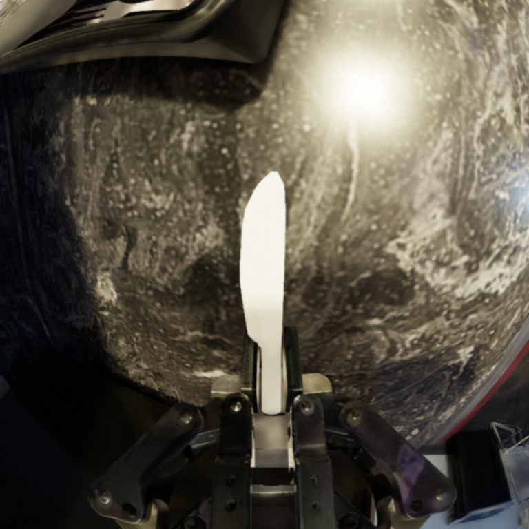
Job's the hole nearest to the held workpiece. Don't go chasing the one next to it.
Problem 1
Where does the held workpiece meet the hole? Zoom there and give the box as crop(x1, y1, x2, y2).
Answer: crop(220, 350, 320, 450)
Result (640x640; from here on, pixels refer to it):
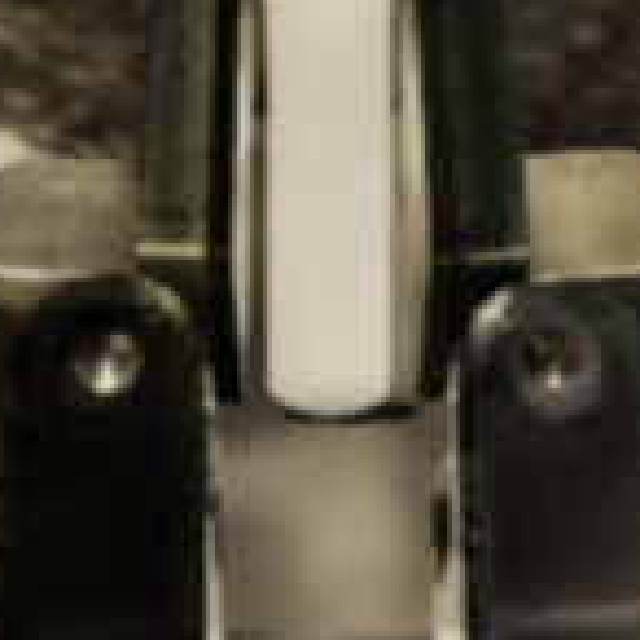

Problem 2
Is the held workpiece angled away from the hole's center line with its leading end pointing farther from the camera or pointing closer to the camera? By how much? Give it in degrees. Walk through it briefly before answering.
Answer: Leading end at (329, 410)
50 mm back along its center line: (316, 187)
If it were straight, that would be at (282, 115)
The difference has a component of 70.3 px closer to the camera
At about 8.55 px/mm, that's 70.3 / 8.55 = 8.2 mm
Its back end leans asin(8.2 / 50) = 9° that way, so its leading end points farther from the camera
Answer: 9° farther

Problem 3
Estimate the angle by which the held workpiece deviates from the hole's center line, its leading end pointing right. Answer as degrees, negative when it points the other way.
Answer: -2

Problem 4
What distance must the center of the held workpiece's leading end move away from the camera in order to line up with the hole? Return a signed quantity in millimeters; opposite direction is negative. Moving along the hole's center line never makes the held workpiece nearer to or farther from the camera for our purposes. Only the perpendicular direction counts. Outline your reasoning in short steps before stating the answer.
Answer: Leading end at (329, 410), hole at (350, 414)
Gap along the axis ≈ 0.8 mm
Pushed straight in, it lands at (330, 413)
Its miss has a component of 3.3 px farther from the camera
Scale that way ≈ 7.47 px/mm
Offset = 3.3 / 7.47 = 0.4 mm
Answer: -0.4
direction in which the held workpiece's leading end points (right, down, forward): [0.04, 0.82, 0.57]
